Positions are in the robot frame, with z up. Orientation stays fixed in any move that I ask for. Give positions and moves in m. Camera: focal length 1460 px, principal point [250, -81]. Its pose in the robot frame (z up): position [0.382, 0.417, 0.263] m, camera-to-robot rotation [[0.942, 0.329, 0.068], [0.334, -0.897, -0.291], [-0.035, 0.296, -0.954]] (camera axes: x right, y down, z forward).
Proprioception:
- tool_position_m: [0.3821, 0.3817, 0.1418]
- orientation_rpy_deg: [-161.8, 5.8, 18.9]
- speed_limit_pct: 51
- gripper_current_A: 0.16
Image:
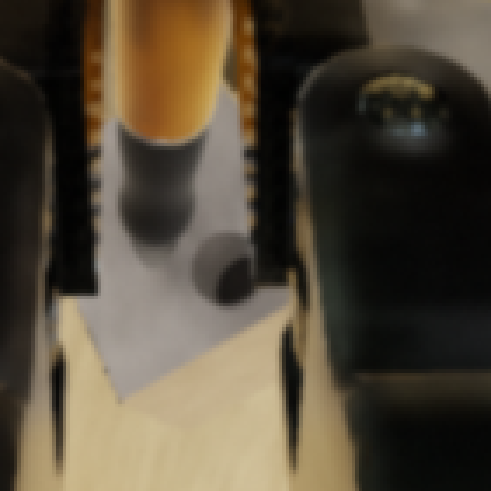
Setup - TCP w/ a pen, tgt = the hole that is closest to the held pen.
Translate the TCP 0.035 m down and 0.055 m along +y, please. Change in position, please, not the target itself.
[0.0000, 0.0550, -0.0350]

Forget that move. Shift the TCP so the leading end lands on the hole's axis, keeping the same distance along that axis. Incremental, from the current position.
[0.0090, 0.0040, 0.0014]
